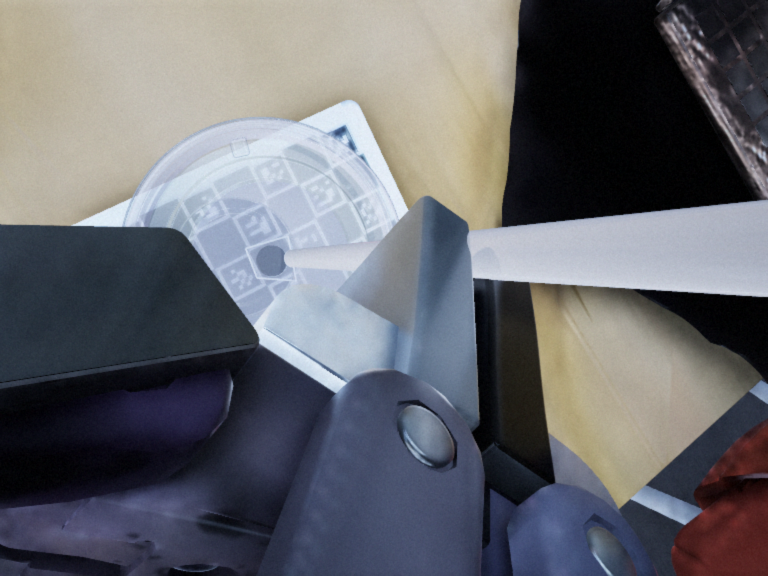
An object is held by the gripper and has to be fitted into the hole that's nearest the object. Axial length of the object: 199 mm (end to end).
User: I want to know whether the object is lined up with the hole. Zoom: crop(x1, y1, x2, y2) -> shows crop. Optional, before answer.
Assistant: crop(230, 210, 330, 310)
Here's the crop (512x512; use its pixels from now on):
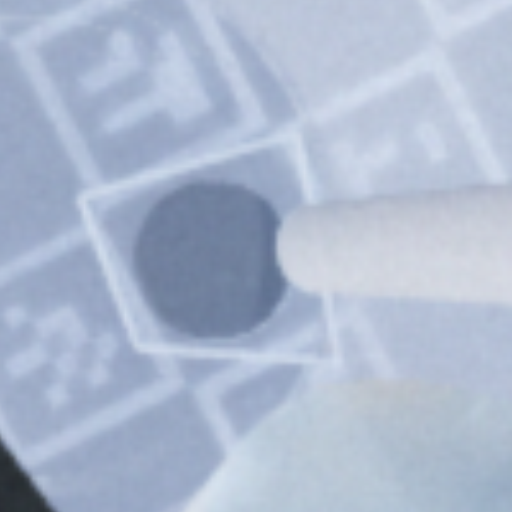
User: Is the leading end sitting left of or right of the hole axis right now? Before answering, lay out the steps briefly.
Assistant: Leading end at (323, 247), hole at (237, 255)
Gap along the axis ≈ 20.7 mm
Pushed straight in, it lands at (275, 246)
Its miss has a component of 38.9 px right
Scale that way ≈ 14.46 px/mm
Offset = 38.9 / 14.46 = 2.7 mm
Answer: right
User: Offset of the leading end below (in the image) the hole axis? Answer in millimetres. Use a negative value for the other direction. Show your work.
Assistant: Leading end at (323, 247), hole at (237, 255)
Gap along the axis ≈ 20.7 mm
Pushed straight in, it lands at (275, 246)
Its miss has a component of 9.3 px up in the image
Scale that way ≈ 14.44 px/mm
Offset = 9.3 / 14.44 = 0.6 mm
Answer: -0.6
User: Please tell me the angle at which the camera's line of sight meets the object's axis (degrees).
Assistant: 9
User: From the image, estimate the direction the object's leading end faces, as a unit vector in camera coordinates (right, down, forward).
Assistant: [-0.28, -0.04, 0.96]
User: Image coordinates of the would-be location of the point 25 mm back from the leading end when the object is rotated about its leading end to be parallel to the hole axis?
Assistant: (394, 248)
